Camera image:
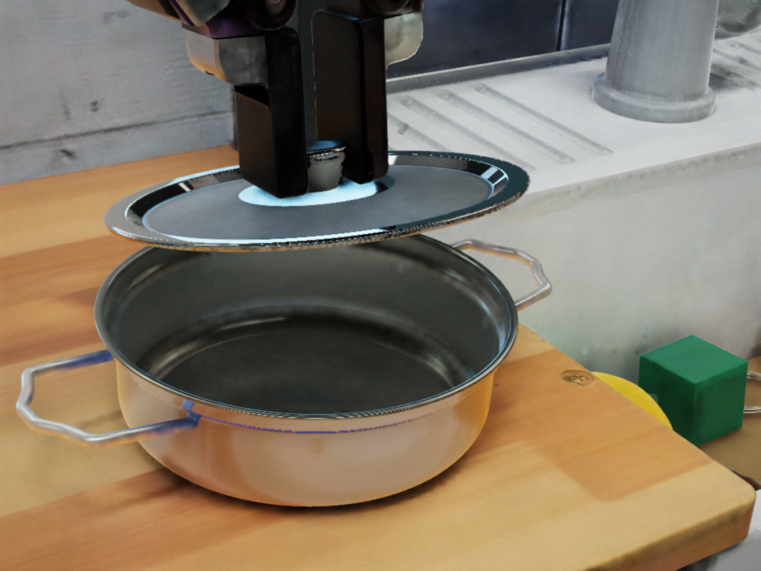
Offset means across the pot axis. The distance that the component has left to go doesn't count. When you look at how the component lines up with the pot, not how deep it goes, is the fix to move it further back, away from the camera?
No
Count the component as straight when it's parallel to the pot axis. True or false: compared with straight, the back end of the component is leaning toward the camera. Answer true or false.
false
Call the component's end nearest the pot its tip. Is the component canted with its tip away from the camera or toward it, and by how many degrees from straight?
Tip toward the camera, 12.3°
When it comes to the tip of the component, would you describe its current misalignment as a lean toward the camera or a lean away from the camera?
Toward
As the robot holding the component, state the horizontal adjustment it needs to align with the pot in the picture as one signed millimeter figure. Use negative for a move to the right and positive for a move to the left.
+1.5 mm
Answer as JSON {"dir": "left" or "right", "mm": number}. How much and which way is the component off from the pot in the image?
{"dir": "right", "mm": 1.5}
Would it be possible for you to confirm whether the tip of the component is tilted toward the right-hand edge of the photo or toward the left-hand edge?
It is tilted toward the right-hand edge.
